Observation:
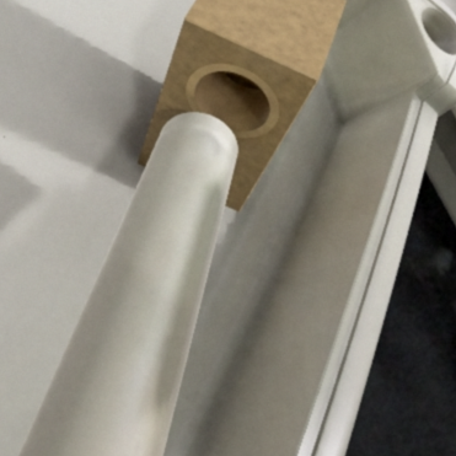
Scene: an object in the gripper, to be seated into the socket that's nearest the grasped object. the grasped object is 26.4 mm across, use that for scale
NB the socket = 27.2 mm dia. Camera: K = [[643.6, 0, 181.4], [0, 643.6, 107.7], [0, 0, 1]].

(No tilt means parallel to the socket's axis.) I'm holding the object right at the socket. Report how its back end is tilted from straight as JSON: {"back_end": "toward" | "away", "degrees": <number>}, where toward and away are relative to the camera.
{"back_end": "toward", "degrees": 15}

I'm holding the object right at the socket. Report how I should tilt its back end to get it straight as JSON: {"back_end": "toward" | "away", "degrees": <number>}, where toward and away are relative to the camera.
{"back_end": "away", "degrees": 15}

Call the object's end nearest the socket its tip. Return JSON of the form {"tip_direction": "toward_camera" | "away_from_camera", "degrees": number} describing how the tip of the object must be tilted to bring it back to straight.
{"tip_direction": "toward_camera", "degrees": 15}

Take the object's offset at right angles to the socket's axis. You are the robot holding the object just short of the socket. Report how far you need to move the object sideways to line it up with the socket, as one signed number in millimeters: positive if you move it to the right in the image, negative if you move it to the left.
+3.6 mm

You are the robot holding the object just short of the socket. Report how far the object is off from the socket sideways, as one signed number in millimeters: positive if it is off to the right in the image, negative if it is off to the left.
-3.6 mm

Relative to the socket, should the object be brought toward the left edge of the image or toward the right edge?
It should be brought toward the right edge.

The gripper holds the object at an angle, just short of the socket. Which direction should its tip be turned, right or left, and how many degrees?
Right, 5 degrees

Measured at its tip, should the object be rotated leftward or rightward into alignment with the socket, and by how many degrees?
Rightward, 5°

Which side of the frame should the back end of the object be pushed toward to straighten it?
Left

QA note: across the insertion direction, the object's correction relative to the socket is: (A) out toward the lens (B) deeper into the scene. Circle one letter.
A

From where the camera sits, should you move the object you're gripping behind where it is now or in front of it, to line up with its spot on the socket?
In front
